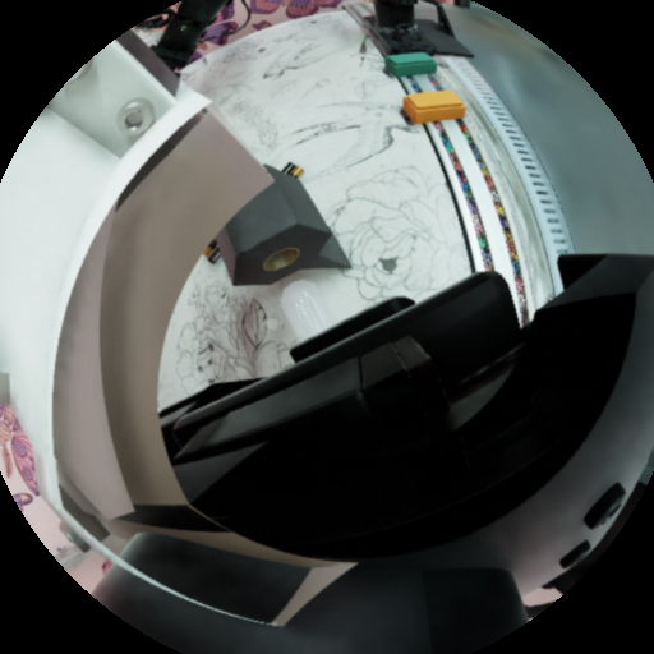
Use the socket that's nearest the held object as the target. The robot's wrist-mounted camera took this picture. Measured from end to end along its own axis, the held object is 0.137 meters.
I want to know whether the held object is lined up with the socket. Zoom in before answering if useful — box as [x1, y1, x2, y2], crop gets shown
[160, 200, 370, 410]
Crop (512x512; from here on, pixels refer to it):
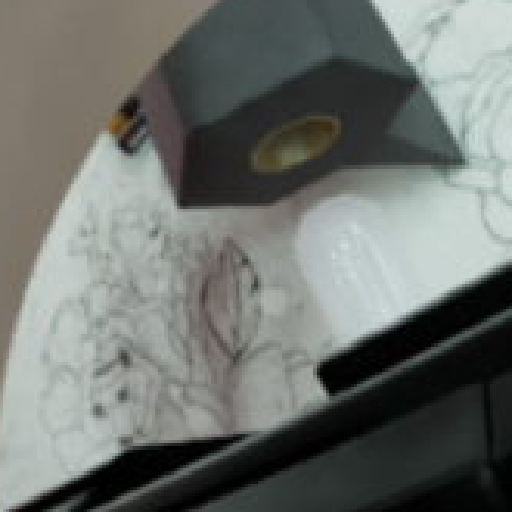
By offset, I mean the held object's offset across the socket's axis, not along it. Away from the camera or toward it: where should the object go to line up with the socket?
Away from it
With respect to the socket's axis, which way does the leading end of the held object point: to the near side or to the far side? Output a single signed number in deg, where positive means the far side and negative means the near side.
-7
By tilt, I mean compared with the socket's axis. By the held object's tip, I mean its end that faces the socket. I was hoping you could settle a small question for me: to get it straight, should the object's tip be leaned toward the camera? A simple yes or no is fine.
No
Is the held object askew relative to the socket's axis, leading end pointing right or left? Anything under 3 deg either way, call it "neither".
neither
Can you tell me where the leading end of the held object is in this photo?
[324, 203]
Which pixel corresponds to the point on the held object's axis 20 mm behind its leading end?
[373, 301]
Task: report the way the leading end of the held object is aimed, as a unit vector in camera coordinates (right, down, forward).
[-0.45, -0.89, -0.01]
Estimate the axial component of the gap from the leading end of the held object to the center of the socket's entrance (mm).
21.5 mm
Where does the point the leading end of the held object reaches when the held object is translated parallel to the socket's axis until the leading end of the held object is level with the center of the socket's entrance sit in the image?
[279, 109]
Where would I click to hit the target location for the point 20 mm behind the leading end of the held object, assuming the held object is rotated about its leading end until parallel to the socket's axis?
[371, 301]
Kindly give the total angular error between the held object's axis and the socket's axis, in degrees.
7 deg
